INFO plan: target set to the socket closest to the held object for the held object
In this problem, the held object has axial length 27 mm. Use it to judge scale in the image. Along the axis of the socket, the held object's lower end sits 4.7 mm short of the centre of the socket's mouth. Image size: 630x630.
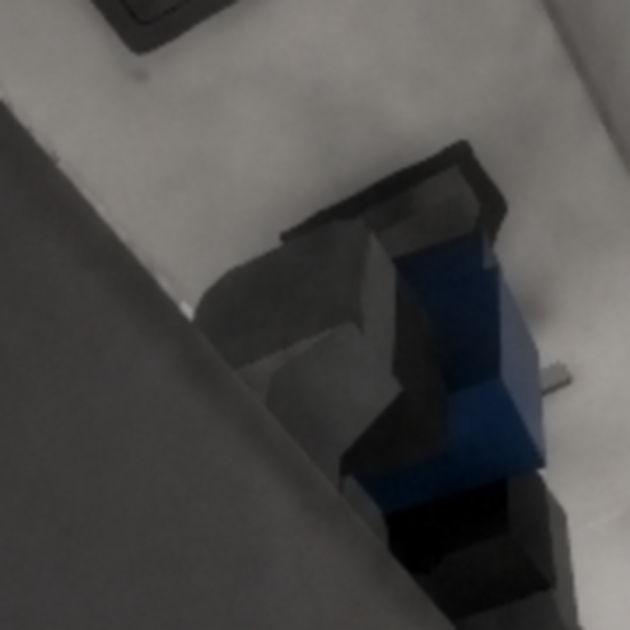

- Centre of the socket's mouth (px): (403,236)
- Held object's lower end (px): (424,279)
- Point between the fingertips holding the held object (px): (396,384)
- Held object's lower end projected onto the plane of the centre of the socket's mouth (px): (421,255)

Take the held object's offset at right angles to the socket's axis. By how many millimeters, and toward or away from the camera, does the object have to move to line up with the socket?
2.7 mm toward the camera.

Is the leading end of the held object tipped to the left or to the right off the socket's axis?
Right

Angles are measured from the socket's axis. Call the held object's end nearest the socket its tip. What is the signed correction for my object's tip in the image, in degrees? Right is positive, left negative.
-5°
